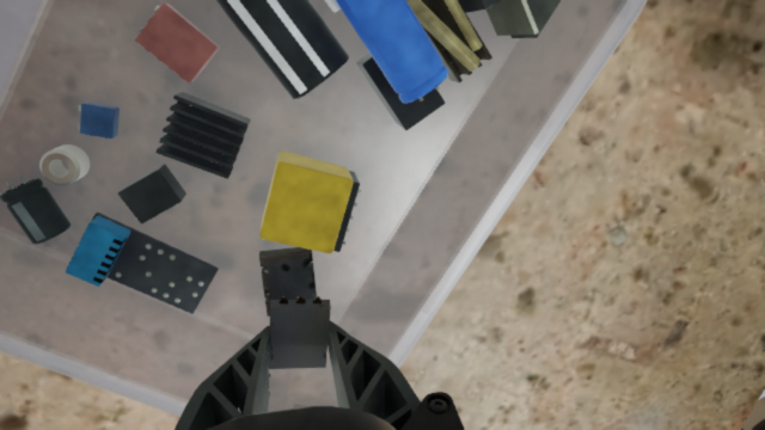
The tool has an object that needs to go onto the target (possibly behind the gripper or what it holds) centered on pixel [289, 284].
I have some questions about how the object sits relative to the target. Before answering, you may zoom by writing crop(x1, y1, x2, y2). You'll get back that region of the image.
crop(190, 230, 370, 410)
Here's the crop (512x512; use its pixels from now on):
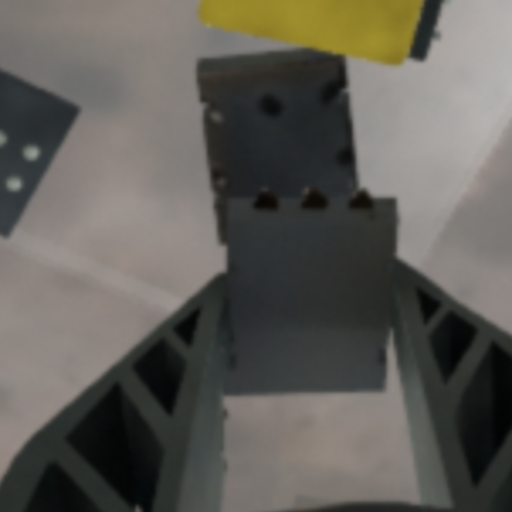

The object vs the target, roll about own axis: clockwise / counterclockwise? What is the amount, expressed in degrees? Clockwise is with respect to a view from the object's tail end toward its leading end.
Clockwise, 8 degrees

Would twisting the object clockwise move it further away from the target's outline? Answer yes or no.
Yes

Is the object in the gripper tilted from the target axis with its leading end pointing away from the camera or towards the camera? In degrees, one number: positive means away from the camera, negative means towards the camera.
-7

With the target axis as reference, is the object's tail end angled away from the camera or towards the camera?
Away

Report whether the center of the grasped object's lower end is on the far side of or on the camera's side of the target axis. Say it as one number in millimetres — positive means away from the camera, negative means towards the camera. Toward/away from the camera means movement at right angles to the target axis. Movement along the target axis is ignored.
6.7

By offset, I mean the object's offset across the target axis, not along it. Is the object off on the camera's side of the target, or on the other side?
the other side

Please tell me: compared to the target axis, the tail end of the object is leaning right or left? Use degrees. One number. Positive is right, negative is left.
1

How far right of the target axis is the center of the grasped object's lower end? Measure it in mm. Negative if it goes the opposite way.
3.5

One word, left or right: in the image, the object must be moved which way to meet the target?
left

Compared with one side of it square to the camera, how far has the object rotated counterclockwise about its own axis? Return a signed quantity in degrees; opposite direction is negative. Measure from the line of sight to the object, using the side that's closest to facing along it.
-4

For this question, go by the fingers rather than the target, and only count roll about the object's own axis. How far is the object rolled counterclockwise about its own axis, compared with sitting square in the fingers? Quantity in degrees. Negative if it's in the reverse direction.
-6
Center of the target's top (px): (281, 153)
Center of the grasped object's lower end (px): (308, 284)
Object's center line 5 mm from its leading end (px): (309, 311)
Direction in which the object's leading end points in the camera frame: [-0.16, -0.43, 0.89]
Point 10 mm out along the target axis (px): (280, 187)
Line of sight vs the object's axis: 38 degrees
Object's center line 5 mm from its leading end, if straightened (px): (308, 306)
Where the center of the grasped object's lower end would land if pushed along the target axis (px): (307, 197)
